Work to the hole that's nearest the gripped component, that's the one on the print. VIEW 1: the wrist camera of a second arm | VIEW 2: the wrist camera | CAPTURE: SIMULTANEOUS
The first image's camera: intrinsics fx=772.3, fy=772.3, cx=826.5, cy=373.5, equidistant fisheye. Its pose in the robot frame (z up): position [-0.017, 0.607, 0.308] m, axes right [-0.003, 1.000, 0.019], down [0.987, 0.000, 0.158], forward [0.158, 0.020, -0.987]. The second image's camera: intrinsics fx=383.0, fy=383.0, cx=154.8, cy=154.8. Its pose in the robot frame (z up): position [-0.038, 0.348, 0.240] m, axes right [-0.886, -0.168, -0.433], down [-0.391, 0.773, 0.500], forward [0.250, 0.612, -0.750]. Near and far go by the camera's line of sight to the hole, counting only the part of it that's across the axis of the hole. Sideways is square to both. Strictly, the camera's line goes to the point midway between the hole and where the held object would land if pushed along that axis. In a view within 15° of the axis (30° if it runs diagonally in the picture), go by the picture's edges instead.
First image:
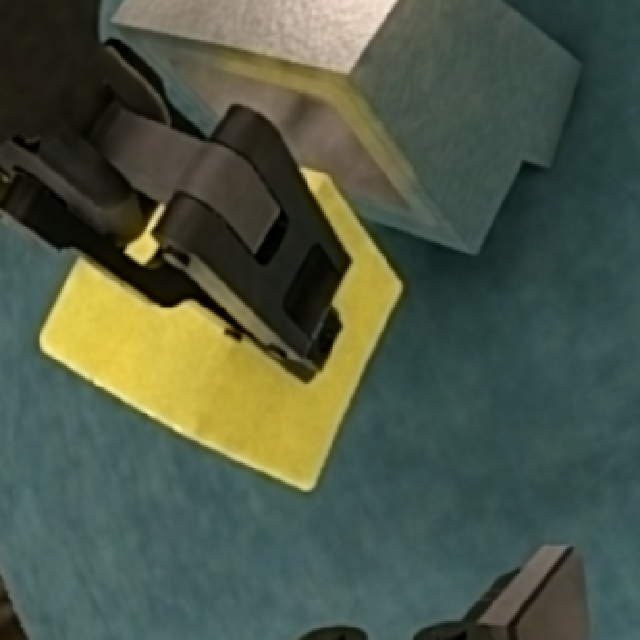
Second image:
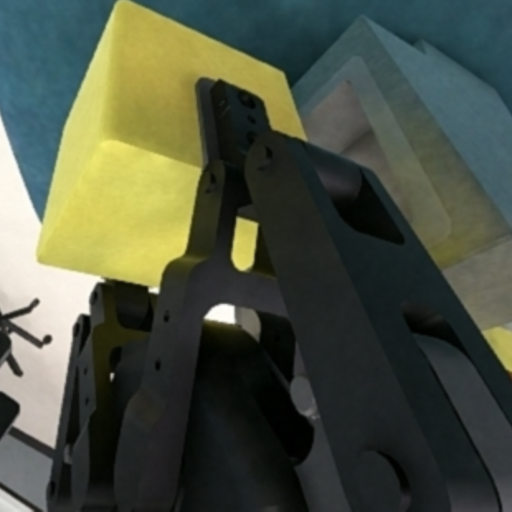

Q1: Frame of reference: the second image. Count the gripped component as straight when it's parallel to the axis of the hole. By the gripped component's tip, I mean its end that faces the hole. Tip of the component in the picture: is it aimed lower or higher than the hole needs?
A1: higher
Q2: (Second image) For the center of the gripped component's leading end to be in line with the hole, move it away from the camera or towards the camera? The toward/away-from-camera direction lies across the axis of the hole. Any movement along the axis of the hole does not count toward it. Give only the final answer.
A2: Towards
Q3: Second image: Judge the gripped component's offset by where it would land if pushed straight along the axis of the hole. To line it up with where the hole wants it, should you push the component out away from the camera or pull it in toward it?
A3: Pull in
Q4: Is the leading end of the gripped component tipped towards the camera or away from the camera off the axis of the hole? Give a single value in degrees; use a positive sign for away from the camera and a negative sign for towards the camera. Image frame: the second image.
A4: 4.3
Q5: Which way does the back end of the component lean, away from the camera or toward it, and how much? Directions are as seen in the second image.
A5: Toward the camera, 4.3 degrees.
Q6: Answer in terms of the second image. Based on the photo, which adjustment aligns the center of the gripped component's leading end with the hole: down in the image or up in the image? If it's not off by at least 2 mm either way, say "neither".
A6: Up
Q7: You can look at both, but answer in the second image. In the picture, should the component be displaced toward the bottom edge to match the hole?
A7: No
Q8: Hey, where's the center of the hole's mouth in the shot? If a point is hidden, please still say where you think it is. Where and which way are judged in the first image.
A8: [291, 136]
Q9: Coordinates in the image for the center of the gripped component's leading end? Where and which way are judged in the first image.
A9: [285, 204]
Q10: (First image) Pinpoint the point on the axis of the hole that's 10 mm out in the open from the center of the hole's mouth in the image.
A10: [275, 164]
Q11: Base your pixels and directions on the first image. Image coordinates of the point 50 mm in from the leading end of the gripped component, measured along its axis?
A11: [207, 352]
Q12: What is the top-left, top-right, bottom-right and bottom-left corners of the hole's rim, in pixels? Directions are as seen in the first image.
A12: [161, 55], [328, 97], [419, 214], [266, 164]
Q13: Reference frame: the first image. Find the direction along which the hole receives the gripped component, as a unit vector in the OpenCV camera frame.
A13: [0.30, -0.92, 0.26]
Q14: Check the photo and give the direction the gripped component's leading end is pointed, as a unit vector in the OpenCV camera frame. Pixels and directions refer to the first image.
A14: [0.29, -0.89, 0.35]
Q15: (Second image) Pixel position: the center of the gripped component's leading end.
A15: [245, 185]
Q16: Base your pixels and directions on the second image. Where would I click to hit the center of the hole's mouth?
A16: [301, 193]
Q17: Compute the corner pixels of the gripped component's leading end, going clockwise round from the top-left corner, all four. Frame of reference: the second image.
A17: [285, 72], [339, 210], [205, 299], [194, 171]
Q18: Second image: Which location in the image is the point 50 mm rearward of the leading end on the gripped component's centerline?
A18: [136, 146]
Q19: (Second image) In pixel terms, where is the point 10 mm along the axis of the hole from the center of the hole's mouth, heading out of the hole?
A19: [281, 185]
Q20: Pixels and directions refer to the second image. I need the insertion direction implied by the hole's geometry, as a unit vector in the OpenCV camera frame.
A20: [0.89, 0.38, 0.27]
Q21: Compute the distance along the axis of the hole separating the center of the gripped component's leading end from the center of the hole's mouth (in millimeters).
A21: 20.1 mm
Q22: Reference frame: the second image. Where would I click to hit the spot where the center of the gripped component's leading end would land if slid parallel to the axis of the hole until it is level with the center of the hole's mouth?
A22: [283, 202]
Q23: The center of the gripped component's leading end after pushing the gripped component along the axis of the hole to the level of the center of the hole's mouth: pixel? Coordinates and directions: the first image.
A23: [316, 147]
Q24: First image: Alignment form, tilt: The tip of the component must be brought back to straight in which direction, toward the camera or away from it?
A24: The tip must be brought back 3.8° toward the camera.
